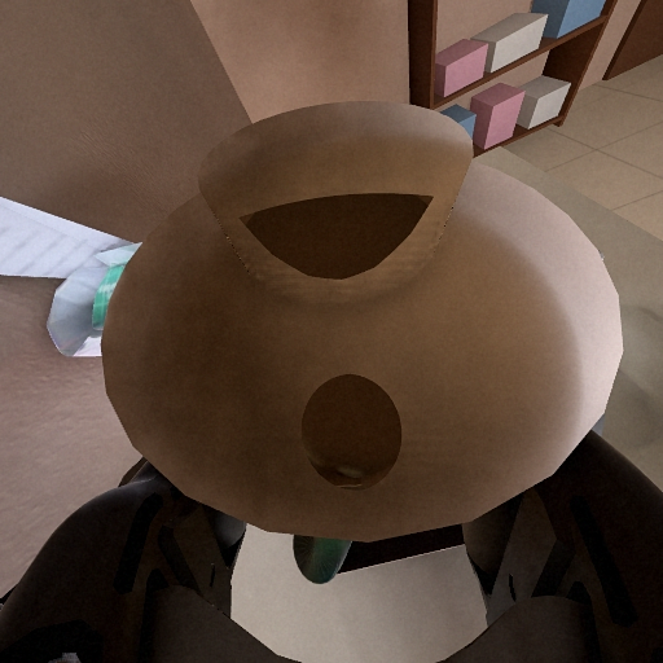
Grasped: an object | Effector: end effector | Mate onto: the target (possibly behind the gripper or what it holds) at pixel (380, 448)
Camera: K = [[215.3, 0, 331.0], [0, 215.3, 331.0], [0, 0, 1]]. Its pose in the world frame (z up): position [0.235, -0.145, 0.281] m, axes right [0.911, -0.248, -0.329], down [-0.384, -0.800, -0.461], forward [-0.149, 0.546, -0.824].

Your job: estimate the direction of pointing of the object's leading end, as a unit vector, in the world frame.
[-0.24, 0.04, -0.97]

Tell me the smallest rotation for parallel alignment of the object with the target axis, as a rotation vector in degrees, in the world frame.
[-2, -14, 0]

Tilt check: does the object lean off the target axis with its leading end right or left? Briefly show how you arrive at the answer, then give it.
Leading end at (349, 408)
50 mm back along its center line: (347, 382)
If it were straight, that would be at (315, 387)
The difference has a component of 30.5 px right
At about 2.48 px/mm, that's 30.5 / 2.48 = 12.3 mm
Its tail end leans asin(12.3 / 50) = 14° that way, so its leading end points left
Answer: Left

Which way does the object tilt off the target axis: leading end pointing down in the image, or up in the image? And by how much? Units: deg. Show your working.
Leading end at (349, 408)
50 mm back along its center line: (347, 382)
If it were straight, that would be at (315, 387)
The difference has a component of 3.1 px up in the image
At about 2.6 px/mm, that's 3.1 / 2.6 = 1.2 mm
Its tail end leans asin(1.2 / 50) = 1° that way, so its leading end points down in the image
Answer: 1° down

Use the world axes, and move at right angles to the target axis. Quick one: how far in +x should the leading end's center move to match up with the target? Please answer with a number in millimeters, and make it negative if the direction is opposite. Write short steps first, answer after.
Move right ≈ 4.4 mm, along [0.96, -0.26, 0.00]
Move down in the image ≈ 19.2 mm, along [-0.26, -0.96, 0.00]
x: 4.4 × 0.96 + 19.2 × -0.26 = -0.8 mm
Answer: -0.8

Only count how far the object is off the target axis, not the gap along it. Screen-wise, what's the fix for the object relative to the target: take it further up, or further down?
Take it further down on the screen.

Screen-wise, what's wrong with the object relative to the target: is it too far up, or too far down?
It's too far up on the screen.

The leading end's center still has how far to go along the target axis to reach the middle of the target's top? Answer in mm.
Hard to tell when looking along the axis: about 68 to 90 mm. A side view would help.
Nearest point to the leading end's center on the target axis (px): (358, 446)
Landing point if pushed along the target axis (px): (372, 423)
